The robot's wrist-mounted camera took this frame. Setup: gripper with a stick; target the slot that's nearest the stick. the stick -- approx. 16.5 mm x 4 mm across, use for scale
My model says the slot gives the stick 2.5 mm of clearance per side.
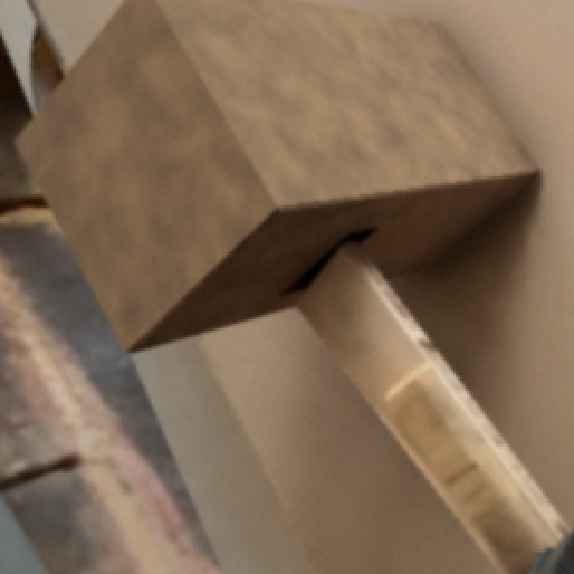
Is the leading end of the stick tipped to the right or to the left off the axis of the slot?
left
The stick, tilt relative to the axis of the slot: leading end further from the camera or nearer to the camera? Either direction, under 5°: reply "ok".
ok
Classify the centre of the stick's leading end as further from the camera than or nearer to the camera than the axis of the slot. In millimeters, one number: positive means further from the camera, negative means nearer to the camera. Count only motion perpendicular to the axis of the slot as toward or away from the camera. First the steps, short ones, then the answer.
Leading end at [322, 268], slot at [328, 261]
Gap along the axis ≈ 2.0 mm
Pushed straight in, it lands at [316, 258]
Its miss has a component of 8.6 px nearer to the camera
Scale that way ≈ 1.41 px/mm
Offset = 8.6 / 1.41 = 6.1 mm
So: -6.1
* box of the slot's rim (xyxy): [277, 226, 380, 296]
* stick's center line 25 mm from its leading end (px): [409, 381]
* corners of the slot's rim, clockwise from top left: [277, 296], [350, 232], [380, 226], [309, 288]
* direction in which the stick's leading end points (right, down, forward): [-0.63, -0.76, 0.15]
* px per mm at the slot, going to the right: 5.6
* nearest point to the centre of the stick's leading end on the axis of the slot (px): [334, 270]
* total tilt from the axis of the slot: 7°
